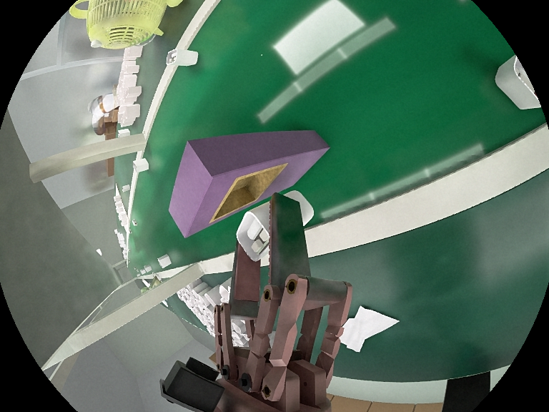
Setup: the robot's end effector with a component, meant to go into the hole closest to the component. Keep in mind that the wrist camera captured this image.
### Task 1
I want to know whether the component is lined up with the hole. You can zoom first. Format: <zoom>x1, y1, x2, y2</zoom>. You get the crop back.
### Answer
<zoom>180, 140, 330, 290</zoom>
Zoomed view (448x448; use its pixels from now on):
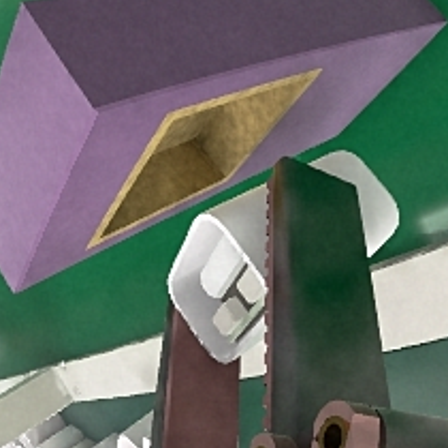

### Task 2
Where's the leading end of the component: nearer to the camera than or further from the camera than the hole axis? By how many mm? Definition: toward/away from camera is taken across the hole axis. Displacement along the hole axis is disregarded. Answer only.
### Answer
6.7 mm further

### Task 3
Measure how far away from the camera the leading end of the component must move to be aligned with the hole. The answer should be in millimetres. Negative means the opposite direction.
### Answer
-6.7

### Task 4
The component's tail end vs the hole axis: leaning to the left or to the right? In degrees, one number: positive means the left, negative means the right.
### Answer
0

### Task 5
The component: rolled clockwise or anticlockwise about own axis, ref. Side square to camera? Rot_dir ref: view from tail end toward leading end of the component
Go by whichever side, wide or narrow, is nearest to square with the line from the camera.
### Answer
Clockwise

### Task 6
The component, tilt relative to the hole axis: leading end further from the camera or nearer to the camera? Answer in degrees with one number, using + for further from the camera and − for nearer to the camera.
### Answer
7

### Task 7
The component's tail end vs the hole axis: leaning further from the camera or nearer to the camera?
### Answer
Nearer

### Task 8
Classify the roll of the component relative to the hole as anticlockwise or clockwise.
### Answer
Anticlockwise

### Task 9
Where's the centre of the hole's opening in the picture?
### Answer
(205, 156)

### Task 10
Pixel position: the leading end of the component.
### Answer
(250, 213)

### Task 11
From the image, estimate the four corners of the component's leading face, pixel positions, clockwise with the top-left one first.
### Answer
(199, 208), (337, 143), (286, 217), (165, 282)

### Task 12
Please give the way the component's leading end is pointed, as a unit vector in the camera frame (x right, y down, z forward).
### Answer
[-0.60, -0.75, 0.26]

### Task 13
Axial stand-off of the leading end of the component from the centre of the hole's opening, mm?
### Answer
17.7 mm

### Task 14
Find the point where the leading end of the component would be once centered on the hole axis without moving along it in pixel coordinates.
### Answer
(247, 211)

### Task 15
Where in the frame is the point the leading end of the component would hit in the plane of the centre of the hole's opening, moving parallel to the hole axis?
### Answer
(210, 161)
